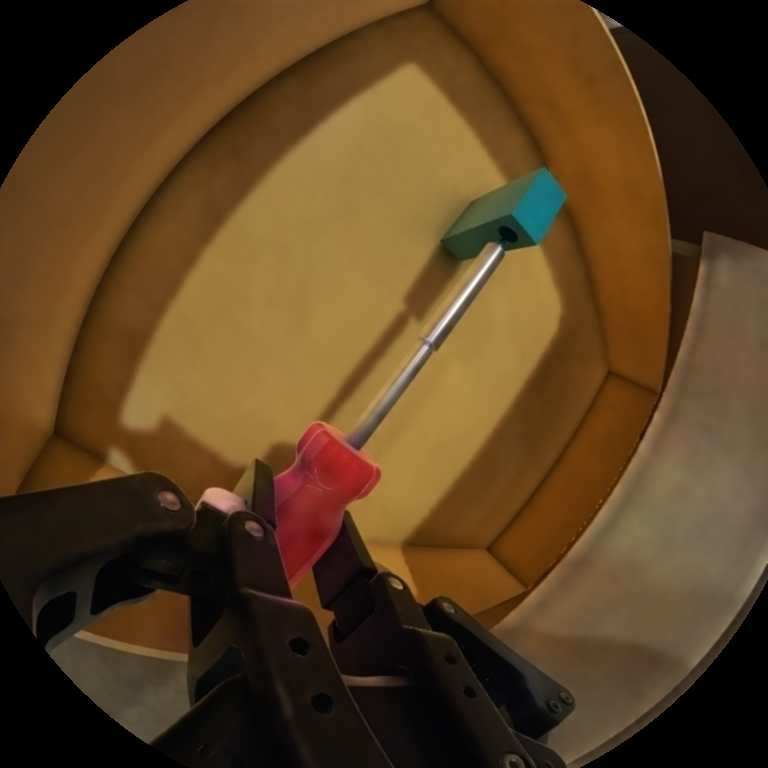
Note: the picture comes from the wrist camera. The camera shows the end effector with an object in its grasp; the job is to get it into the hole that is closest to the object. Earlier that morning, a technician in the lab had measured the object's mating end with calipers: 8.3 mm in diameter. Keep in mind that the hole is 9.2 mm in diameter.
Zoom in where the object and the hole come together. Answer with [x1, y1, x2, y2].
[450, 200, 550, 300]
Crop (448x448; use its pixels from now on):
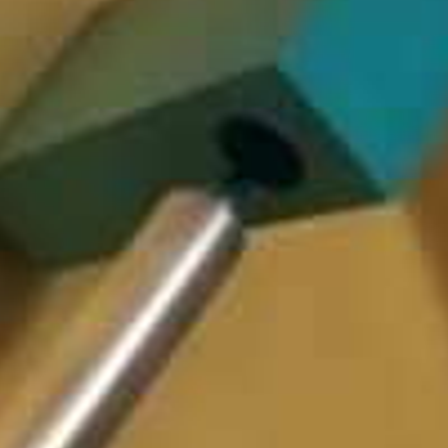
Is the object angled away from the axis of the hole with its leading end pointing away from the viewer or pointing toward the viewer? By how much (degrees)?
Away, 7 degrees
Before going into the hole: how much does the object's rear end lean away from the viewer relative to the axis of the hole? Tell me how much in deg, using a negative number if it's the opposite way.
-7
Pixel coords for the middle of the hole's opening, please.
[259, 154]
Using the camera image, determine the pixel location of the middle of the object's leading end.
[239, 177]
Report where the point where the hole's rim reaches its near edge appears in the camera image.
[275, 130]
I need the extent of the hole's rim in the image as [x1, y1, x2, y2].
[215, 116, 305, 191]
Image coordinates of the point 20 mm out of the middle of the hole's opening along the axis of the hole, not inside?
[154, 307]
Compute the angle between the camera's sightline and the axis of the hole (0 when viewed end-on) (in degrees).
55 degrees
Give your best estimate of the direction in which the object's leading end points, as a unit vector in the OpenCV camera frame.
[0.60, -0.80, 0.08]
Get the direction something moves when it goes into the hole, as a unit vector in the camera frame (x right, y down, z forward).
[0.58, -0.81, -0.04]
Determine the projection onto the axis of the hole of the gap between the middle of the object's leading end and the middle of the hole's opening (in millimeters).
3.4 mm
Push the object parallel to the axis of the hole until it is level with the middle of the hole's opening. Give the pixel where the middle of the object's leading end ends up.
[255, 153]
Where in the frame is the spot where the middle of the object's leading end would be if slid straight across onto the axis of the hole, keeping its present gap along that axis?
[242, 178]
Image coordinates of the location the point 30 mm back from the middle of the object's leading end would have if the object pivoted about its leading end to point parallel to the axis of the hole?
[69, 422]
